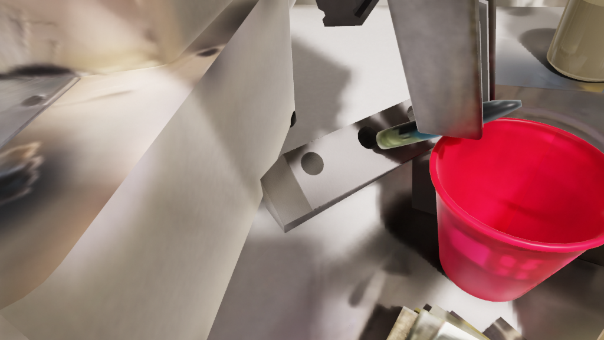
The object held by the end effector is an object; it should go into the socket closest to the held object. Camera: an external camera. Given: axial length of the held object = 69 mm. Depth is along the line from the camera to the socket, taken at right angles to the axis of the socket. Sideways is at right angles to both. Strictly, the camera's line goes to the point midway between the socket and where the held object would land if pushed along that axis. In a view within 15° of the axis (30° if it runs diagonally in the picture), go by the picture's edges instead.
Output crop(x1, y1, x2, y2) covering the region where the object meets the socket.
crop(340, 80, 440, 180)
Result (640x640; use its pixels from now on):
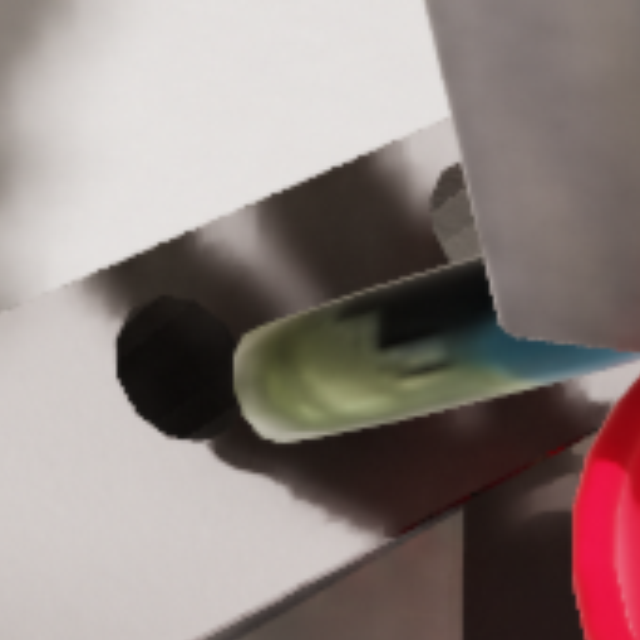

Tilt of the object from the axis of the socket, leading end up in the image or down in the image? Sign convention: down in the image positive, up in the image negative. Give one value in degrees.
-15

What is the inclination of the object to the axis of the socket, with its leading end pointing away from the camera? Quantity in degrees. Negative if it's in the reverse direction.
-10

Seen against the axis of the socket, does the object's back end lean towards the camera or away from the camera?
away
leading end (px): (271, 384)
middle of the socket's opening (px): (181, 368)
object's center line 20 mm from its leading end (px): (468, 331)
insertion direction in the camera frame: [-0.32, 0.27, 0.91]
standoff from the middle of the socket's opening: 8.6 mm
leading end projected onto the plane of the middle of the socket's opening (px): (220, 419)
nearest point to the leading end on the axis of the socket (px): (231, 331)
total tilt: 18°
